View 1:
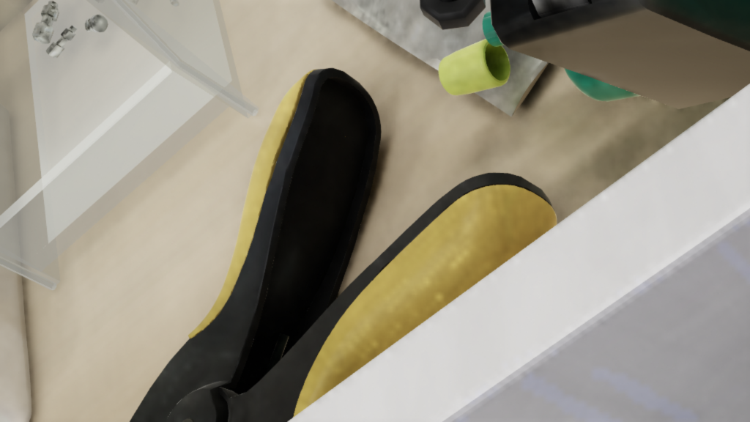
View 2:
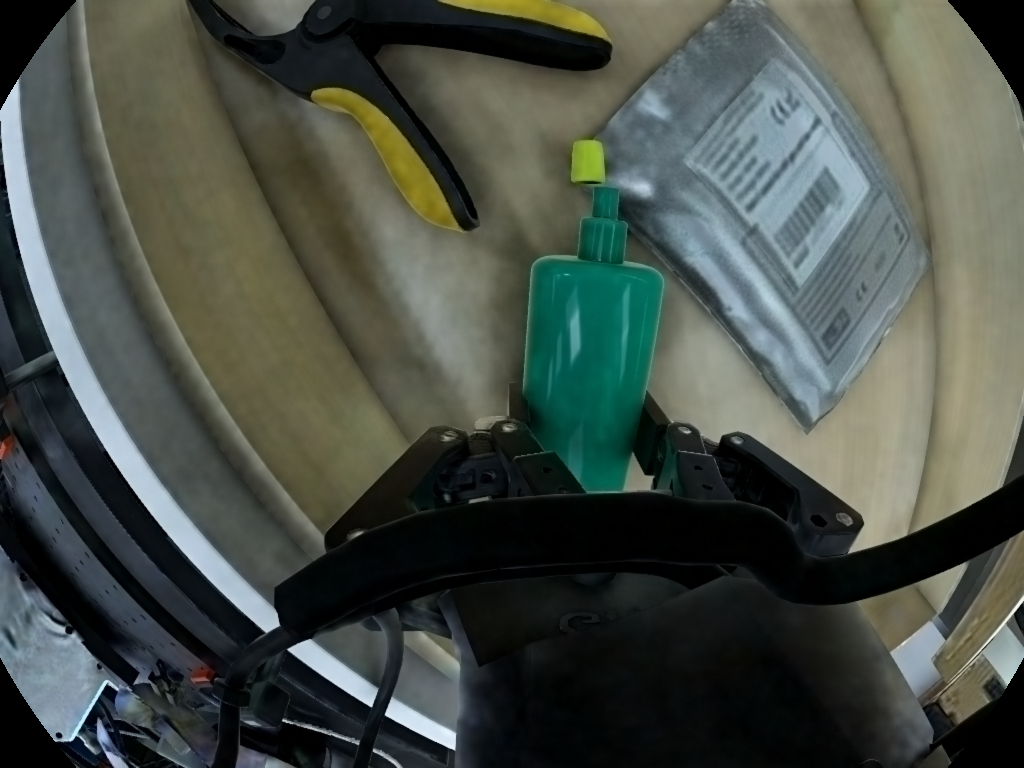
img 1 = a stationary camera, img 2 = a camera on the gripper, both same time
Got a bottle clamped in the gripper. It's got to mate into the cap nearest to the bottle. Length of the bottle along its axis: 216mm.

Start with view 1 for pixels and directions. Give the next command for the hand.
Swing the bottle's back end 3° toward the top of the picture, pivoting on its leading end. Move the bottle 7.6 mm toward the bottom of the picture and 0.9 mm further from the camera. Then slide it straight in.
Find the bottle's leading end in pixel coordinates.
[493, 29]
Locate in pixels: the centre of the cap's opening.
[497, 61]
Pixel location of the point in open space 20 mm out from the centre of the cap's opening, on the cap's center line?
[566, 38]
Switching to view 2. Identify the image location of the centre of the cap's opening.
[588, 182]
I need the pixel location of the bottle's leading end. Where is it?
[606, 188]
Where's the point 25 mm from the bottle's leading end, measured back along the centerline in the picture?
[600, 259]
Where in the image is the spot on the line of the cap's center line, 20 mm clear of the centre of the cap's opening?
[587, 238]
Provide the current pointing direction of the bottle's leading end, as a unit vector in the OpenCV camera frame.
[0.05, -0.91, -0.40]
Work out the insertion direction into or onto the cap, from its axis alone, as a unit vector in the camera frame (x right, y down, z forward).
[-0.01, -0.92, -0.39]
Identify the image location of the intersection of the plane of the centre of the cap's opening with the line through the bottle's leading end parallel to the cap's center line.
[606, 181]
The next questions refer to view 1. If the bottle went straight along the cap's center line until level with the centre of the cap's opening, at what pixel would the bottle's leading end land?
[485, 31]
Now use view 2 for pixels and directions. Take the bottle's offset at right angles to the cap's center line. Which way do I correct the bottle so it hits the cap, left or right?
left
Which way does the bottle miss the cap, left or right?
right
